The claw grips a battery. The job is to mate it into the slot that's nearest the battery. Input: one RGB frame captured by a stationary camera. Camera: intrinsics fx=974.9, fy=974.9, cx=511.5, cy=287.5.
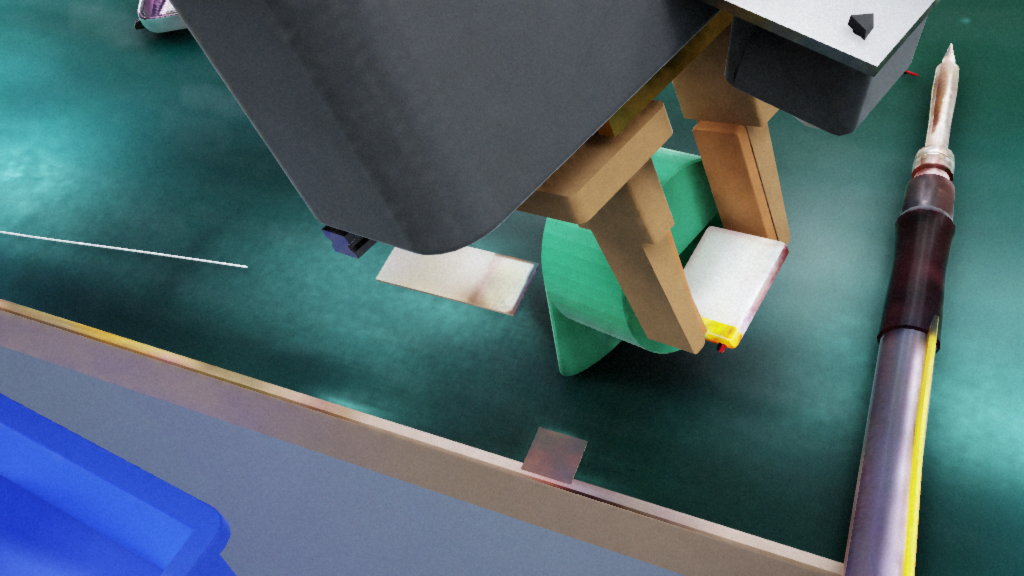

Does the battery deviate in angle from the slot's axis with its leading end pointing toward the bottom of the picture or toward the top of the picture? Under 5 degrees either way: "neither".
neither
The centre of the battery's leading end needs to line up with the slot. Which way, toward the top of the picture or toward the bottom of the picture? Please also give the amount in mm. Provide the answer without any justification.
up, 4 mm
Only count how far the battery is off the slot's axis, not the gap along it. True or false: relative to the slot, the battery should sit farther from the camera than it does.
True
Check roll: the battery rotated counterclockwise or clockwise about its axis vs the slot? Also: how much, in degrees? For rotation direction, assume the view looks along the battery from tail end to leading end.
counterclockwise, 16 degrees
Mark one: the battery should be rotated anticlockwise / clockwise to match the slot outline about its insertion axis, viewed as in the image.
clockwise
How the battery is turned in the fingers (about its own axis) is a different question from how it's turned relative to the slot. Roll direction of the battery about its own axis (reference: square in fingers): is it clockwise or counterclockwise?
counterclockwise
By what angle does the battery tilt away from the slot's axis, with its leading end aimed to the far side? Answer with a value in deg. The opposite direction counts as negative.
-1
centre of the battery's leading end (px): [683, 274]
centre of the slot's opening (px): [690, 258]
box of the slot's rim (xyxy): [650, 210, 726, 307]
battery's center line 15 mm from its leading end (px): [736, 290]
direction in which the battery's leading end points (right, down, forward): [-0.70, -0.26, 0.67]
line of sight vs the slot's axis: 57 degrees
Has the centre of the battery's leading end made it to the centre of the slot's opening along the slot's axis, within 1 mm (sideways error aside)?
yes
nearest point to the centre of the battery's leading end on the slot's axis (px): [691, 259]
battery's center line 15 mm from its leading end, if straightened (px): [736, 291]
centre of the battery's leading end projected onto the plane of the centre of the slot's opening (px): [681, 273]
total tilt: 1 degree
